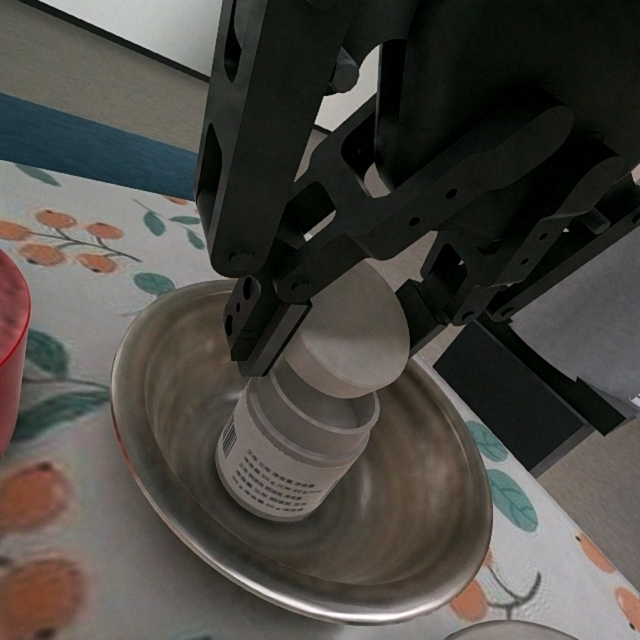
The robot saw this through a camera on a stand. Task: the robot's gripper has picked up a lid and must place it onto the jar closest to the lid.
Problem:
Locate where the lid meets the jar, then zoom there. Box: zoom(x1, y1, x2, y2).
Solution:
zoom(160, 230, 420, 490)
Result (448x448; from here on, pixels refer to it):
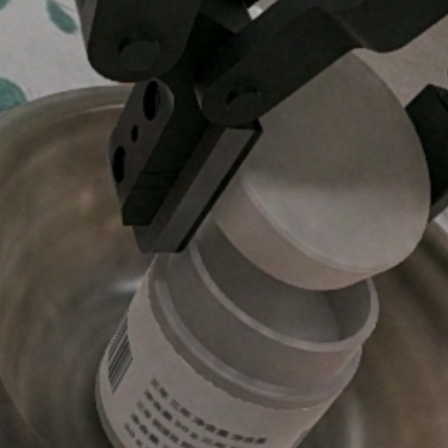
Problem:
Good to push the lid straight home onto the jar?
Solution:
Not yet. Tilt the lid's back end 18.3° left and 18.0° to the far side, pivoting on its leading end. Move the lid 8 mm right and 9 mm to the near side. Then push it straight on.
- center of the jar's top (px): (286, 263)
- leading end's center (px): (298, 167)
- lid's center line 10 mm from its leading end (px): (329, 147)
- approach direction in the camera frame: [-0.44, 0.76, 0.48]
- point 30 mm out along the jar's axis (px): (361, 149)
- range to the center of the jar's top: 14.3 cm
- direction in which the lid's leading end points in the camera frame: [-0.57, 0.41, 0.71]
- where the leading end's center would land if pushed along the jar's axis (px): (266, 220)
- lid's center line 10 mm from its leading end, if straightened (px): (322, 129)
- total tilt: 25.5°
